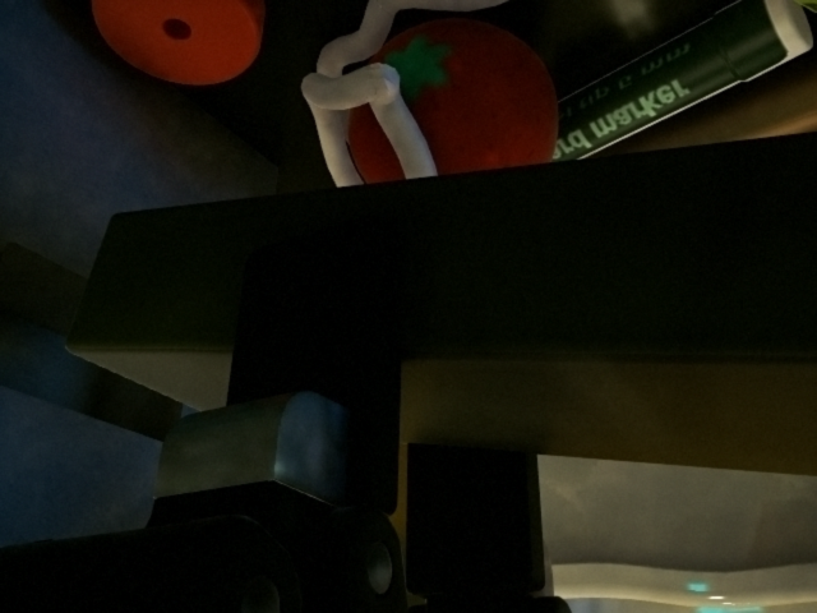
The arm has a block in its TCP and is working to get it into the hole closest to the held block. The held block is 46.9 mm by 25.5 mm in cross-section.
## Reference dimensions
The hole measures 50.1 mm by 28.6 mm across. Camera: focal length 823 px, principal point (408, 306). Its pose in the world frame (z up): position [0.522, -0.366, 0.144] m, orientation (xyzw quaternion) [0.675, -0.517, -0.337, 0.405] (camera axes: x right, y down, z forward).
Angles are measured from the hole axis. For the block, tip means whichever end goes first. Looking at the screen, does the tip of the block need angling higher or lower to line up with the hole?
Lower
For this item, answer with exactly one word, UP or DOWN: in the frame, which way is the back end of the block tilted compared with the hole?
DOWN
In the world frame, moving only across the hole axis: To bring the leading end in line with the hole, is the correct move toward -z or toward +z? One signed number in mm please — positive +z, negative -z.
-4
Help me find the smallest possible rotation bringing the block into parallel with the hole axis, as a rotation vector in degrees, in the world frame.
[7, 8, 5]
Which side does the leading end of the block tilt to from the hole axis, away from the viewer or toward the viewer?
Away
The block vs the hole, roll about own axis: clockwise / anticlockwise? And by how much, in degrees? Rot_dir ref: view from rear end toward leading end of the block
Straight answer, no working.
0.2° clockwise
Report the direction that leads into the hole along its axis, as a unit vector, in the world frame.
[-0.73, 0.68, 0.00]
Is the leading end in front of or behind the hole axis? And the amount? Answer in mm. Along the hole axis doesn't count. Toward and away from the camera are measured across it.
6 mm in front
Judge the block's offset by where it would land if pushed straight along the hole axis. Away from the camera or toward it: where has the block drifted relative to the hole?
Toward it
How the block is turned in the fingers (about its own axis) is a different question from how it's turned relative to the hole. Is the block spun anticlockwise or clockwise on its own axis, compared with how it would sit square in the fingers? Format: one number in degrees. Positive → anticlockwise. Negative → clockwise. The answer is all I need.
1.5
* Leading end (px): (182, 331)
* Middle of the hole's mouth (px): (97, 349)
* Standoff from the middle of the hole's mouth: 31 mm
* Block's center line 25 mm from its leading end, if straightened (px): (283, 301)
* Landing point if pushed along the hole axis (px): (77, 362)
